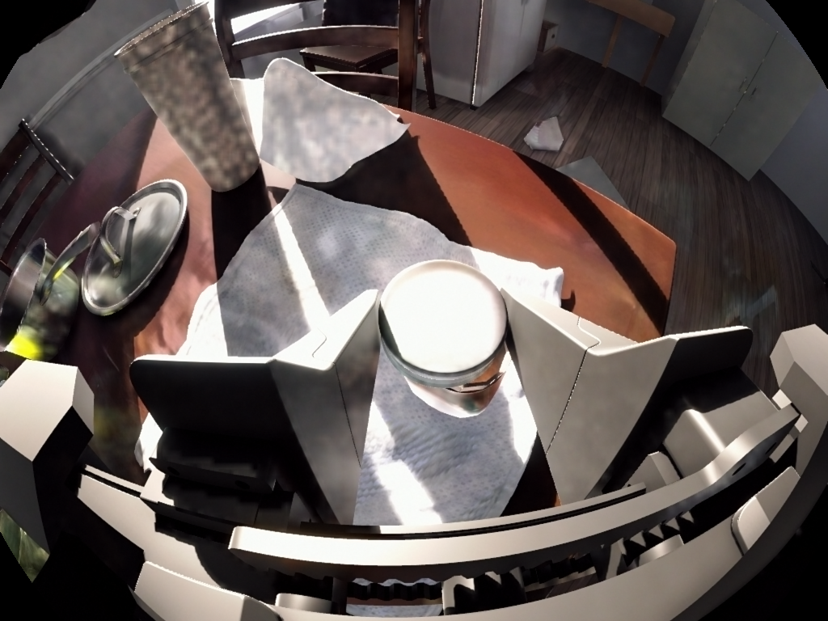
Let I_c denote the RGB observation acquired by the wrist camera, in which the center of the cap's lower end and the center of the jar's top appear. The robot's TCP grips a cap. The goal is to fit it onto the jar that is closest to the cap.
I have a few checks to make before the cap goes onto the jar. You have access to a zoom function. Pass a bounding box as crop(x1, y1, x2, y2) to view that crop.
crop(240, 210, 540, 510)
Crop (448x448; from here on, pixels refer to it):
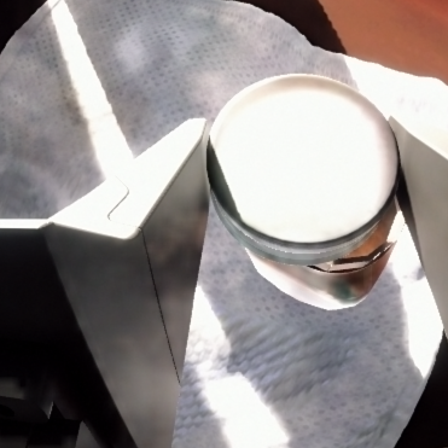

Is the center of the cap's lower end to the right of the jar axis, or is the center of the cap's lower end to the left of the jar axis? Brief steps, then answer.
Bottom at (300, 177), jar at (341, 193)
Gap along the axis ≈ 8.3 mm
Pushed straight on, it lands at (298, 189)
Its miss has a component of 42.3 px left
Scale that way ≈ 4.02 px/mm
Offset = 42.3 / 4.02 = 10.5 mm
=> left

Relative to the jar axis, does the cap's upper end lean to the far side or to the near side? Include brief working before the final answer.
If it were straight, the cap would be seen about 20° from end-on
It's seen about 25° from end-on
Its upper end leans 25 - 20 = 5° to the far side, so its bottom points to the near side
=> far side

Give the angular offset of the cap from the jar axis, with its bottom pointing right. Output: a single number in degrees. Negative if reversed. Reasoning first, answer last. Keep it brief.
Bottom at (300, 177)
10 mm back along its center line: (304, 158)
If it were straight, that would be at (302, 161)
The difference has a component of 0.1 px right
At about 4.68 px/mm, that's 0.1 / 4.68 = 0.0 mm
Its upper end leans asin(0.0 / 10) = 0° that way
=> 0
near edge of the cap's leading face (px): (272, 261)
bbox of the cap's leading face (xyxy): [209, 102, 388, 265]
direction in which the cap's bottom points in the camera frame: [-0.01, 0.47, 0.88]
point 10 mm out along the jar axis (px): (346, 180)
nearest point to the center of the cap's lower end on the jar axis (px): (345, 182)
